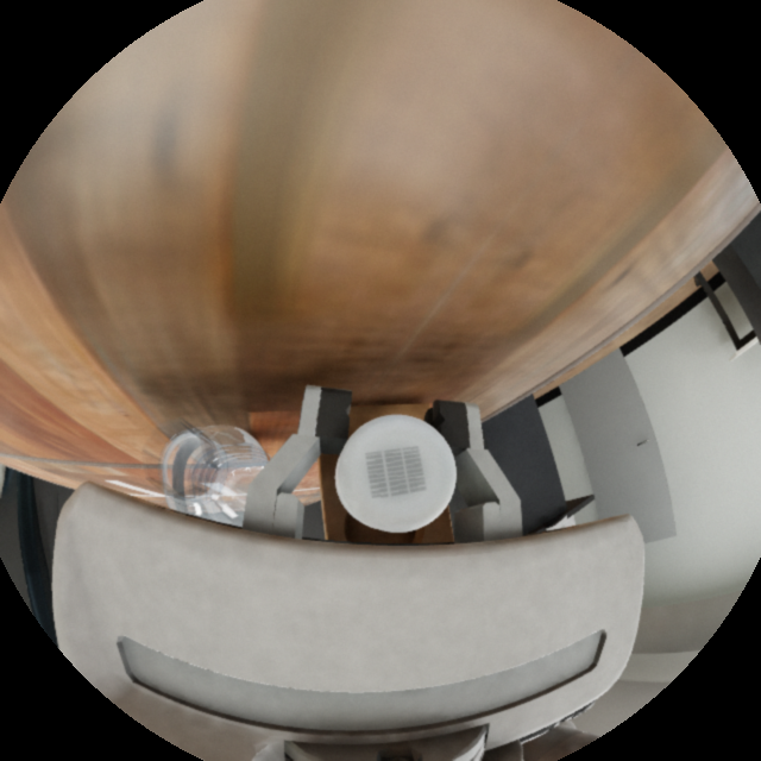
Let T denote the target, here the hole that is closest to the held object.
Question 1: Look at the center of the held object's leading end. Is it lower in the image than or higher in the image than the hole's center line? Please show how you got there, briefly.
Leading end at [387, 477], hole at [385, 526]
Gap along the axis ≈ 34.3 mm
Pushed straight in, it lands at [368, 487]
Its miss has a component of 38.9 px up in the image
Scale that way ≈ 2.26 px/mm
Offset = 38.9 / 2.26 = 17.2 mm
Answer: higher
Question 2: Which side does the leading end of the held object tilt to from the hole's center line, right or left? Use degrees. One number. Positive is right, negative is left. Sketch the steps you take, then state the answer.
Leading end at [387, 477]
10 mm back along its center line: [394, 474]
If it were straight, that would be at [396, 473]
The difference has a component of 1.8 px left
At about 3.35 px/mm, that's 1.8 / 3.35 = 0.5 mm
Its back end leans asin(0.5 / 10) = 3° that way, so its leading end points right
Answer: 3
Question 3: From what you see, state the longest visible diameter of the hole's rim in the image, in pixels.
81
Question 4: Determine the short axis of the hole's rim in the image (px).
79
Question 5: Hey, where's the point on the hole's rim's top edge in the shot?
[385, 486]
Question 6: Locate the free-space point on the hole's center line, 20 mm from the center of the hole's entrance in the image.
[399, 528]
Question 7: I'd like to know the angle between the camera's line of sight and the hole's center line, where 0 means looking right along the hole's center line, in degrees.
14
